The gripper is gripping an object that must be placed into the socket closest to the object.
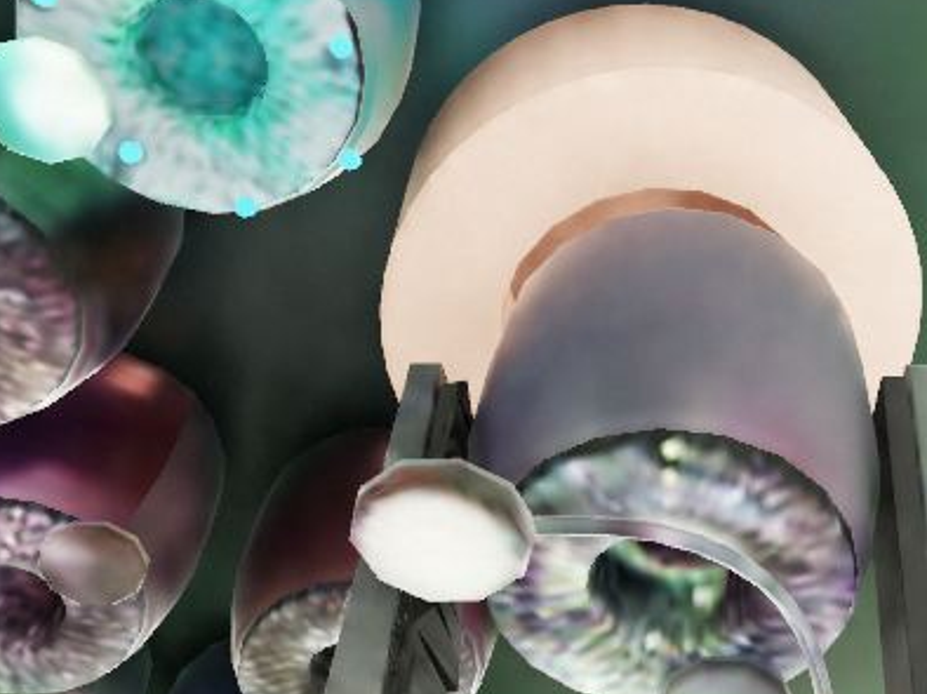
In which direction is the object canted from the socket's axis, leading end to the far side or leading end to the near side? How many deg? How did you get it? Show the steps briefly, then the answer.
Leading end at (680, 351)
50 mm back along its center line: (667, 614)
If it were straight, that would be at (729, 586)
The difference has a component of 19.3 px to the far side
At about 6.76 px/mm, that's 19.3 / 6.76 = 2.9 mm
Its tail end leans asin(2.9 / 50) = 3° that way, so its leading end points to the near side
Answer: 3 degrees to the near side

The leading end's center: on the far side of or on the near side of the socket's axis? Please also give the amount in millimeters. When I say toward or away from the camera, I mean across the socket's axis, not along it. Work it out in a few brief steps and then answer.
Leading end at (680, 351), socket at (659, 335)
Gap along the axis ≈ 21.4 mm
Pushed straight in, it lands at (665, 284)
Its miss has a component of 48.5 px to the near side
Scale that way ≈ 5.29 px/mm
Offset = 48.5 / 5.29 = 9.2 mm
Answer: 9.2 mm to the near side

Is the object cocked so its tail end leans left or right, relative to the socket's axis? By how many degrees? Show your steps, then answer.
Leading end at (680, 351)
50 mm back along its center line: (667, 614)
If it were straight, that would be at (729, 586)
The difference has a component of 66.8 px left
At about 9.17 px/mm, that's 66.8 / 9.17 = 7.3 mm
Its tail end leans asin(7.3 / 50) = 8° that way, so its leading end points right
Answer: 8 degrees left
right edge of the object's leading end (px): (846, 332)
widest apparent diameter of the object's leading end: 333 px
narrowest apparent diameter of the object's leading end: 270 px
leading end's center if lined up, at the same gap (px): (672, 405)
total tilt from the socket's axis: 9 degrees
